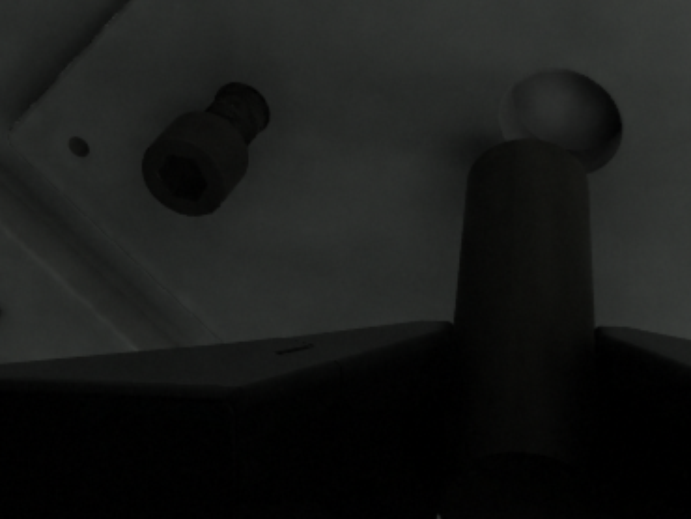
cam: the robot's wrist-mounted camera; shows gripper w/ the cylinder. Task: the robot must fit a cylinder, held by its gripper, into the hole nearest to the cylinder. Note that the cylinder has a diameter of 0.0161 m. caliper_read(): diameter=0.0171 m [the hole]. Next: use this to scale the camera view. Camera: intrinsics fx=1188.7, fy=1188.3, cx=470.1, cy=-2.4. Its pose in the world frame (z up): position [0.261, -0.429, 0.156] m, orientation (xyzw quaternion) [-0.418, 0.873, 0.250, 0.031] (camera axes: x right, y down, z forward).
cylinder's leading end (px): [527, 185]

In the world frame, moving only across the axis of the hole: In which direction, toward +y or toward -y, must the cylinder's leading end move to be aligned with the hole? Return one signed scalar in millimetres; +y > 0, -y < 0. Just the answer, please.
-3

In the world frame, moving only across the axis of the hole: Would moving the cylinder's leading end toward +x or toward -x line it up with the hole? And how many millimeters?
+x, 1 mm

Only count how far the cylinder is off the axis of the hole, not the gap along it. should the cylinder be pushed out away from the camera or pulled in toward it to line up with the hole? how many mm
pulled in toward the camera, 3 mm

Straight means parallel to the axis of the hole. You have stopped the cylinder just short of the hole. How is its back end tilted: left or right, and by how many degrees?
Right, 13°
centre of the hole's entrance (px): [559, 124]

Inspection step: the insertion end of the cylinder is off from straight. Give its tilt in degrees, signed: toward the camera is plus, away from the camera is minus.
2°

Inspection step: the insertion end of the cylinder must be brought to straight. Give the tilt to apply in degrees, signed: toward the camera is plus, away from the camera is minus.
-2°

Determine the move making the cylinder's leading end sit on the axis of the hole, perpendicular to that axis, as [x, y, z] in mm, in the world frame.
[0.7, -3.1, 0.0]
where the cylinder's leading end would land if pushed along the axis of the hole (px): [546, 138]
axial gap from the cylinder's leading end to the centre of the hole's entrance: 12 mm
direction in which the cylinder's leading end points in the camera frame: [0.06, -0.51, 0.86]

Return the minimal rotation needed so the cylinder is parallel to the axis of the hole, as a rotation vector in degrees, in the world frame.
[-5, 12, 0]
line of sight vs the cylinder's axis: 39°
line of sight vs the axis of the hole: 33°
